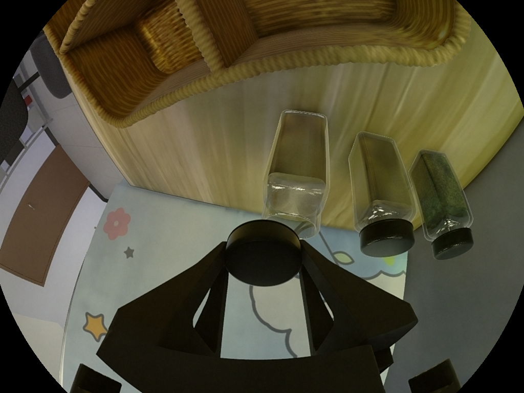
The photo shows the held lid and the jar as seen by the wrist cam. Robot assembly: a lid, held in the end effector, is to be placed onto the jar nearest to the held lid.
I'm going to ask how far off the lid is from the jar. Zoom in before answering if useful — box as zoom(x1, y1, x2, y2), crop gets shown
zoom(190, 140, 380, 330)
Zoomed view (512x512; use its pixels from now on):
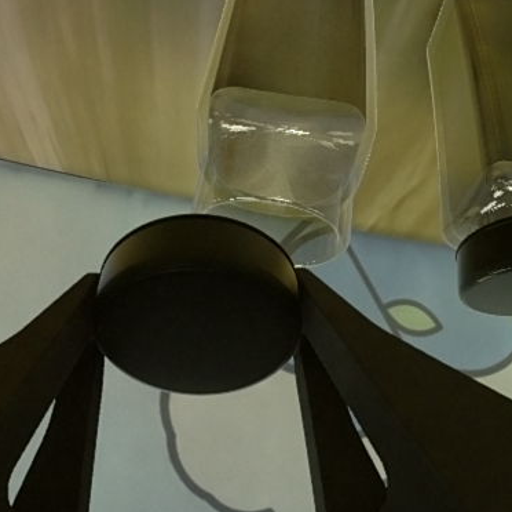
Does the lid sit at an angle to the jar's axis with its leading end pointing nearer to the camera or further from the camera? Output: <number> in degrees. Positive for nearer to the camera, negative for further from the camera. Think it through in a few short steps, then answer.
If it were straight, the lid would be seen about 72° from end-on
It's seen about 45° from end-on
Its tail end leans 72 - 45 = 27° nearer to the camera, so its leading end points further from the camera
Final answer: -27
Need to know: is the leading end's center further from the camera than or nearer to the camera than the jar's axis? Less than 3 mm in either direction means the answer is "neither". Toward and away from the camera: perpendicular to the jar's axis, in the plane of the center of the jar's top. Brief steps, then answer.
Leading end at (198, 293), jar at (268, 238)
Gap along the axis ≈ 16.1 mm
Pushed straight on, it lands at (212, 228)
Its miss has a component of 0.6 px nearer to the camera
Scale that way ≈ 1.85 px/mm
Offset = 0.6 / 1.85 = 0.3 mm
Final answer: neither
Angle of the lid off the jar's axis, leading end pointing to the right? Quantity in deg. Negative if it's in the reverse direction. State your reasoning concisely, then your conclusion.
Leading end at (198, 293)
10 mm back along its center line: (196, 327)
If it were straight, that would be at (189, 336)
The difference has a component of 7.0 px to the right
At about 4.84 px/mm, that's 7.0 / 4.84 = 1.4 mm
Its tail end leans asin(1.4 / 10) = 8° that way, so its leading end points to the left
Final answer: -8
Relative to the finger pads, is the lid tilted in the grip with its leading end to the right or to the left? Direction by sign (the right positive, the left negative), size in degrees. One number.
+3
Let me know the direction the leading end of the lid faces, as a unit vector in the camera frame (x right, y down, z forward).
[0.04, -0.48, 0.87]
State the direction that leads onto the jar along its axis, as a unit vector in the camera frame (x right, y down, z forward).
[0.21, -0.81, 0.54]
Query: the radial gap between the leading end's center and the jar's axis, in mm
13.2
